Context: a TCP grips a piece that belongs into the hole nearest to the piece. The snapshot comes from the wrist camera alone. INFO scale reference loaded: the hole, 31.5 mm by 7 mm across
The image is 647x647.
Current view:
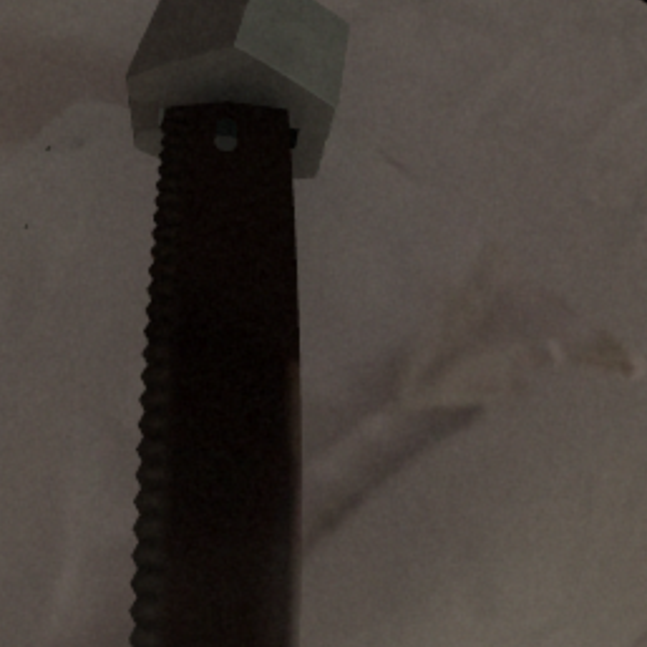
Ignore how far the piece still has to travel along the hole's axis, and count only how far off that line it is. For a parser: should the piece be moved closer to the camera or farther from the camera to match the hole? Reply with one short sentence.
It should be moved farther from the camera.
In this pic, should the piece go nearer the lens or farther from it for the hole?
Farther
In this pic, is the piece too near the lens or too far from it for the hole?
Too near
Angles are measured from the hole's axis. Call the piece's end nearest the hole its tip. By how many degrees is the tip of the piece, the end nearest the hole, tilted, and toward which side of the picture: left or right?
9° to the left
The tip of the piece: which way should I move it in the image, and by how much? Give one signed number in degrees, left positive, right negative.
-9°
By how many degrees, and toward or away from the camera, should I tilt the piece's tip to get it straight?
5 degrees, toward the camera.
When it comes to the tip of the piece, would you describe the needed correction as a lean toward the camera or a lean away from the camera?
Toward
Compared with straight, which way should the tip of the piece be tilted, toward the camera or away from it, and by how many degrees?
Toward the camera, 5°
